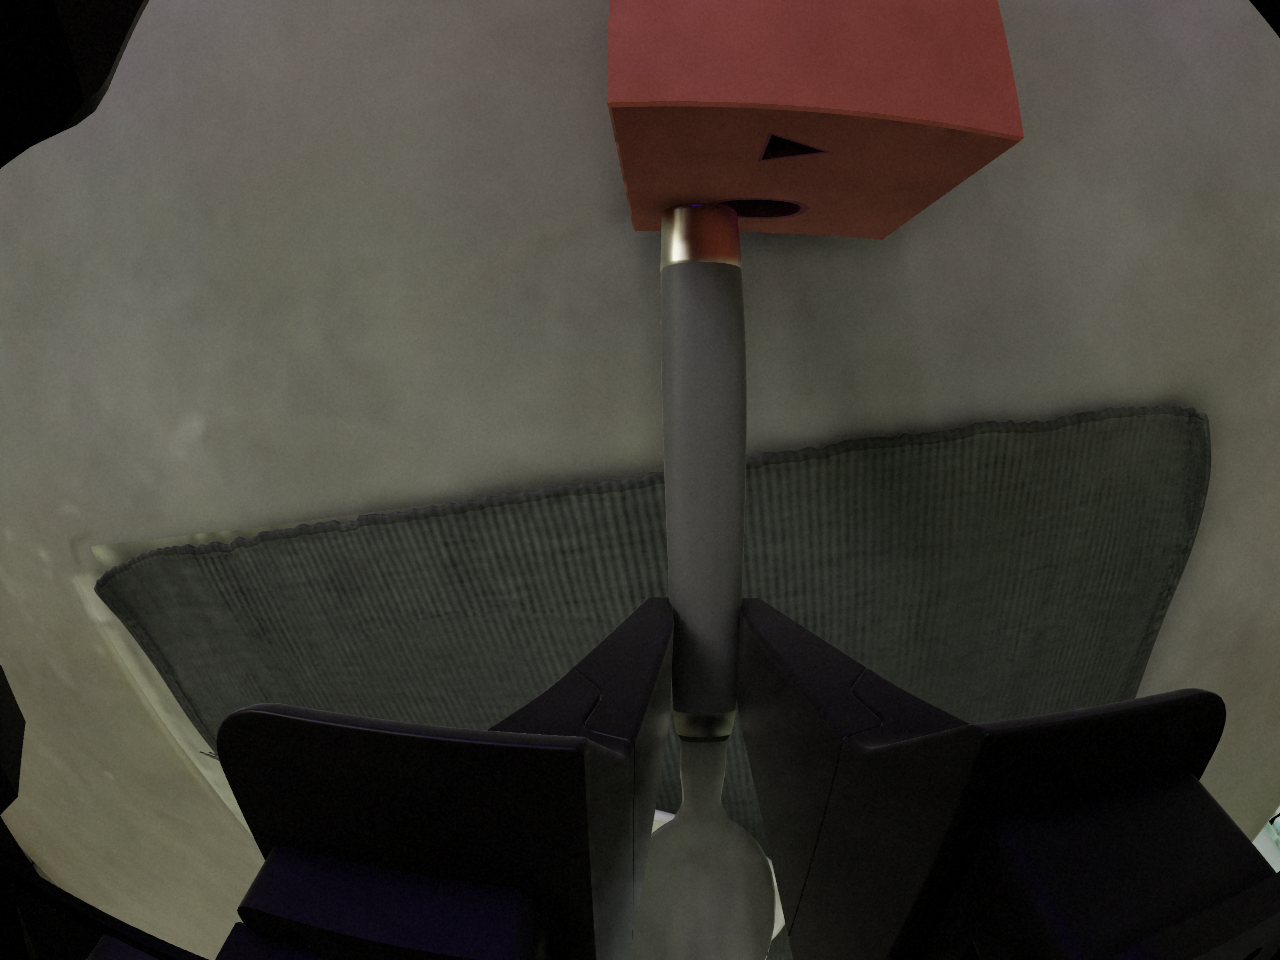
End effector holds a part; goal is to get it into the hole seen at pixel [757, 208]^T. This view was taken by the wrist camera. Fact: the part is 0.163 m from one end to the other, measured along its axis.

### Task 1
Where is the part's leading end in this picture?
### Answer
[699, 212]

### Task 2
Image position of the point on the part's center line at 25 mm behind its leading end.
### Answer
[702, 336]

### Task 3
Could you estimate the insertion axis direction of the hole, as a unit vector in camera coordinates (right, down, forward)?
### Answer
[0.00, -0.99, -0.12]

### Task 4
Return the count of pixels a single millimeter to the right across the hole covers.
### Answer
5.3

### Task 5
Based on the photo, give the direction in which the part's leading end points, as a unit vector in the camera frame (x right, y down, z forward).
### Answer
[0.00, -1.00, 0.06]

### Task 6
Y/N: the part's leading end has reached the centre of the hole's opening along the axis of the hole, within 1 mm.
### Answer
yes

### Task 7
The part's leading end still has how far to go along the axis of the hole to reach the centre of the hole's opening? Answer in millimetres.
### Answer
0.7 mm

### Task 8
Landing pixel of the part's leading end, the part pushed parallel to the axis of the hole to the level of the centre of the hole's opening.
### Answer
[699, 208]

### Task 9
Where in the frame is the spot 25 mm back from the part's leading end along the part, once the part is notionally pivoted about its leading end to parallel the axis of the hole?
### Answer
[700, 341]

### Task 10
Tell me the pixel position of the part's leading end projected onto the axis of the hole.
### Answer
[757, 212]

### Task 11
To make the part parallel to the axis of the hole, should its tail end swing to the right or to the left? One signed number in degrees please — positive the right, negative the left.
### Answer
-1

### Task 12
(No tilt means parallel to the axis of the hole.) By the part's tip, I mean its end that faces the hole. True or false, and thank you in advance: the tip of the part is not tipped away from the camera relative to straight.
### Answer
False

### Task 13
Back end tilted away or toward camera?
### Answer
toward
